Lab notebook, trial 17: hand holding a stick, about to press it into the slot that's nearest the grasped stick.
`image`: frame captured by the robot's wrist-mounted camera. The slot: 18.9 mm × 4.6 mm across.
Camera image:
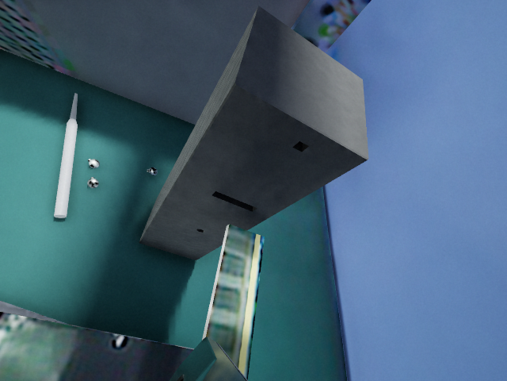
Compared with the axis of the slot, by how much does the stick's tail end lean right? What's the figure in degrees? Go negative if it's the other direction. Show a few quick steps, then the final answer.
Leading end at [245, 231]
30 mm back along its center line: [233, 307]
If it were straight, that would be at [231, 307]
The difference has a component of 2.2 px right
At about 2.78 px/mm, that's 2.2 / 2.78 = 0.8 mm
Its tail end leans asin(0.8 / 30) = 2° that way, so its leading end points left
Final answer: 2

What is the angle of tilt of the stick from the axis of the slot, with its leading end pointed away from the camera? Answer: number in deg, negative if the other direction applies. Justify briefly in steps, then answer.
If it were straight, the stick would be seen about 68° from end-on
It's seen about 65° from end-on
Its tail end leans 68 - 65 = 3° toward the camera, so its leading end points away from the camera
Final answer: 3

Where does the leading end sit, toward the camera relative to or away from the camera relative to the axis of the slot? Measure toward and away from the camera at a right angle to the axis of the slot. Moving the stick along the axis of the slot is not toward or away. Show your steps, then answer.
Leading end at [245, 231], slot at [234, 201]
Gap along the axis ≈ 8.3 mm
Pushed straight in, it lands at [249, 213]
Its miss has a component of 8.7 px away from the camera
Scale that way ≈ 1.07 px/mm
Offset = 8.7 / 1.07 = 8.1 mm
Final answer: away

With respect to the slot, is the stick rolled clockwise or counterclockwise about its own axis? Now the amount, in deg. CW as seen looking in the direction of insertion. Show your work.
Across its leading end, its midline runs from [227, 224] to [262, 237]
Matched to the slot, that would run from [227, 224] to [263, 237]
So it's rolled about 1° clockwise
Final answer: clockwise, 1°

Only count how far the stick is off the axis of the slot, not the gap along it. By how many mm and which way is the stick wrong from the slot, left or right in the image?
7.0 mm right

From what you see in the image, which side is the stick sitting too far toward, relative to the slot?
The right
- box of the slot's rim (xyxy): [211, 191, 257, 211]
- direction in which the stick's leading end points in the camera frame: [0.13, -0.82, 0.56]
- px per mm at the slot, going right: 2.4
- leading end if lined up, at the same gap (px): [230, 220]
